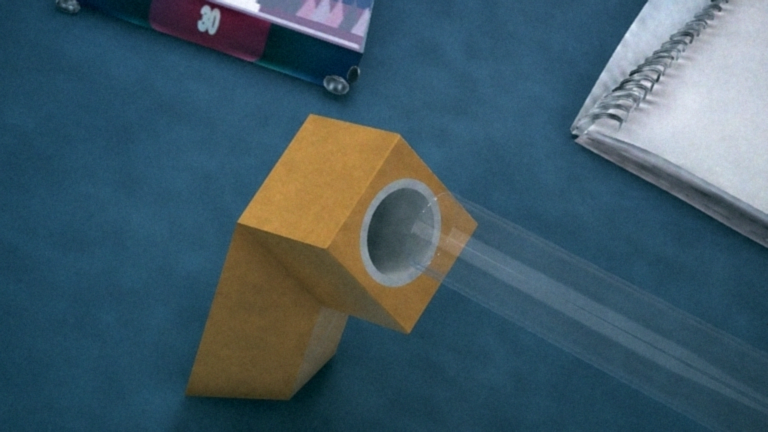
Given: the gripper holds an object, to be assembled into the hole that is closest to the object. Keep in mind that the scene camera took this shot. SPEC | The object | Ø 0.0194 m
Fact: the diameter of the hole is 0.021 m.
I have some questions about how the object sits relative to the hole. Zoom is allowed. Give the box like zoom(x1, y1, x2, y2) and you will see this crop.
zoom(250, 2, 680, 432)
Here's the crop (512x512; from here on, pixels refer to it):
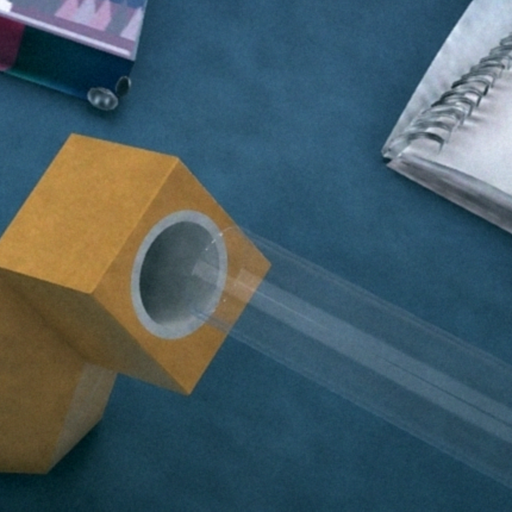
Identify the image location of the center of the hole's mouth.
(180, 274)
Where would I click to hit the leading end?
(216, 270)
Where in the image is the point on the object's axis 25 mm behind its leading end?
(321, 326)
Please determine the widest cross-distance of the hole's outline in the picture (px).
109
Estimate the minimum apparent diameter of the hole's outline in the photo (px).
77
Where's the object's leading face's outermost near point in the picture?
(192, 266)
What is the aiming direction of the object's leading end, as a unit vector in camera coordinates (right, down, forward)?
[-0.78, -0.41, 0.47]
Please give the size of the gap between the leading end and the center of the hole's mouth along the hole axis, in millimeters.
5.8
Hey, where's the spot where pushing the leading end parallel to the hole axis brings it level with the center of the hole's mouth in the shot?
(195, 264)
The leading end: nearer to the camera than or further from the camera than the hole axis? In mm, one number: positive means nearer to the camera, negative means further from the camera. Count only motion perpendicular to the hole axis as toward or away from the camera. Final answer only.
-3.3
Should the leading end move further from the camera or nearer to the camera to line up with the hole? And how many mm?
3.3 mm nearer
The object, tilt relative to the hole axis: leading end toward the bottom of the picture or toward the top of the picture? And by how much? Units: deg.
11 deg up
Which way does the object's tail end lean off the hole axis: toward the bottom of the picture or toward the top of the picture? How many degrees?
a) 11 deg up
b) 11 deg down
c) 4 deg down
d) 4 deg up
b
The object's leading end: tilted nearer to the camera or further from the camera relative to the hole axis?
nearer
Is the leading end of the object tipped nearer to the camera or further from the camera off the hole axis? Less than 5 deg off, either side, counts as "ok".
nearer
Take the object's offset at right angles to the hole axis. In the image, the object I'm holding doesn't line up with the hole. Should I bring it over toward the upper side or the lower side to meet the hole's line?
lower
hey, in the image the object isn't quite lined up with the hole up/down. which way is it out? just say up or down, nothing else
up
